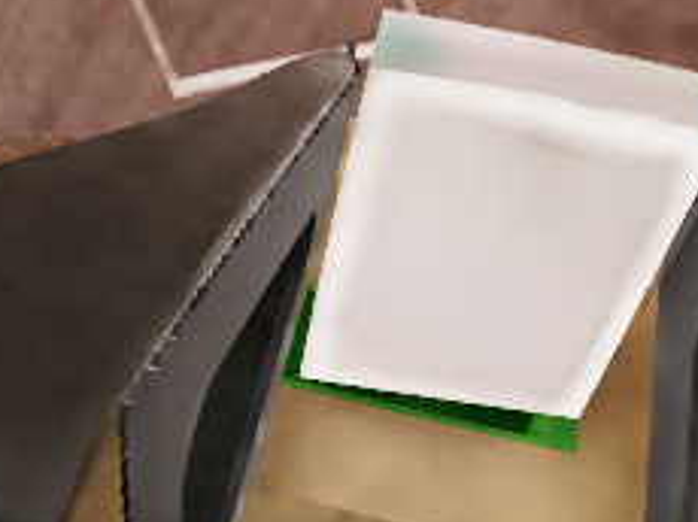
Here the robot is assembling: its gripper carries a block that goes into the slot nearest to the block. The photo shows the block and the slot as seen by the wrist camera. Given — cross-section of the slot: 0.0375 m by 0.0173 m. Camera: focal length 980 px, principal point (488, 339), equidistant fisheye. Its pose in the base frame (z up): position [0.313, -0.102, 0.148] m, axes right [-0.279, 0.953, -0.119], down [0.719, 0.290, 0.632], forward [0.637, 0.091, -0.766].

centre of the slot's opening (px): (415, 365)
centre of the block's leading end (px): (443, 363)
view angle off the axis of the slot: 48°
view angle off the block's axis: 45°
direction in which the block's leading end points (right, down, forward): [-0.27, 0.68, 0.68]
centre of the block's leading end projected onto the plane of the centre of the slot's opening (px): (439, 374)
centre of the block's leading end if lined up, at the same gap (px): (419, 354)
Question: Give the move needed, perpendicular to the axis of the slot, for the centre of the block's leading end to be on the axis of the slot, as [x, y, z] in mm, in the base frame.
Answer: [0.0, -3.2, -0.3]
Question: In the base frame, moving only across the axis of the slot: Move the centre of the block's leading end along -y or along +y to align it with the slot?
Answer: -y
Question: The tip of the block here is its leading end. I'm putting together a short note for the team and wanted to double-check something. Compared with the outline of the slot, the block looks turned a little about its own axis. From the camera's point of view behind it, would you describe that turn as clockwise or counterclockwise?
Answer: Counterclockwise
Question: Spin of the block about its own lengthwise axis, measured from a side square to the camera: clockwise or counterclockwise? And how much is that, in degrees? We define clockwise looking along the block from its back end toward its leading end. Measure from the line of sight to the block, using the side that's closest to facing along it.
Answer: counterclockwise, 12°
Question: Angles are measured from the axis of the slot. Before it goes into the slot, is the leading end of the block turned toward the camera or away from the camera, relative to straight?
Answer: away
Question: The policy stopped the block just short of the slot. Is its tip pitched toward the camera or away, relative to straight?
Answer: Its tip is pitched away from the camera.
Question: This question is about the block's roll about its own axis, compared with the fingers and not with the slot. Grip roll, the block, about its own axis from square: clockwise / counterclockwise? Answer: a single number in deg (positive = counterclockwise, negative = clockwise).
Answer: 1
